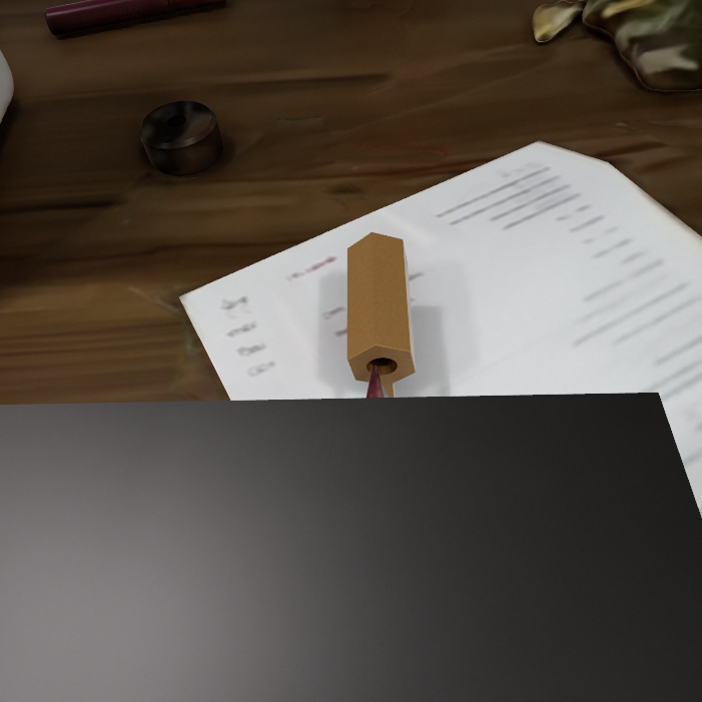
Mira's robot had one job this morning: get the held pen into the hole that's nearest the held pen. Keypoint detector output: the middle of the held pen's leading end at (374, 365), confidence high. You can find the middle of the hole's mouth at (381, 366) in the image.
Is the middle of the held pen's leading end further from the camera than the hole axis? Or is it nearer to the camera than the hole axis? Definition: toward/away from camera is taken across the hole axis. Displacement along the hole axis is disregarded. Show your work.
Leading end at (374, 365), hole at (381, 366)
Gap along the axis ≈ 2.5 mm
Pushed straight in, it lands at (374, 359)
Its miss has a component of 7.6 px nearer to the camera
Scale that way ≈ 1.74 px/mm
Offset = 7.6 / 1.74 = 4.4 mm
Answer: Nearer
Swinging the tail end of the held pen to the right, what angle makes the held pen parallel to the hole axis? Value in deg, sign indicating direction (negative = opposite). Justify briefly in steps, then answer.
Leading end at (374, 365)
10 mm back along its center line: (374, 391)
If it were straight, that would be at (375, 390)
The difference has a component of 0.6 px to the left
At about 3.13 px/mm, that's 0.6 / 3.13 = 0.2 mm
Its tail end leans asin(0.2 / 10) = 1° that way, so its leading end points to the right
Answer: 1
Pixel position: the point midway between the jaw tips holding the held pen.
(375, 545)
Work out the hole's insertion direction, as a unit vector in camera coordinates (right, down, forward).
[0.00, -0.83, 0.56]
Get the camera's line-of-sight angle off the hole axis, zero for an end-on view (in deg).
55
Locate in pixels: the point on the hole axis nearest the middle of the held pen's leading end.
(382, 372)
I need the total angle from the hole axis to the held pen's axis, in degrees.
4
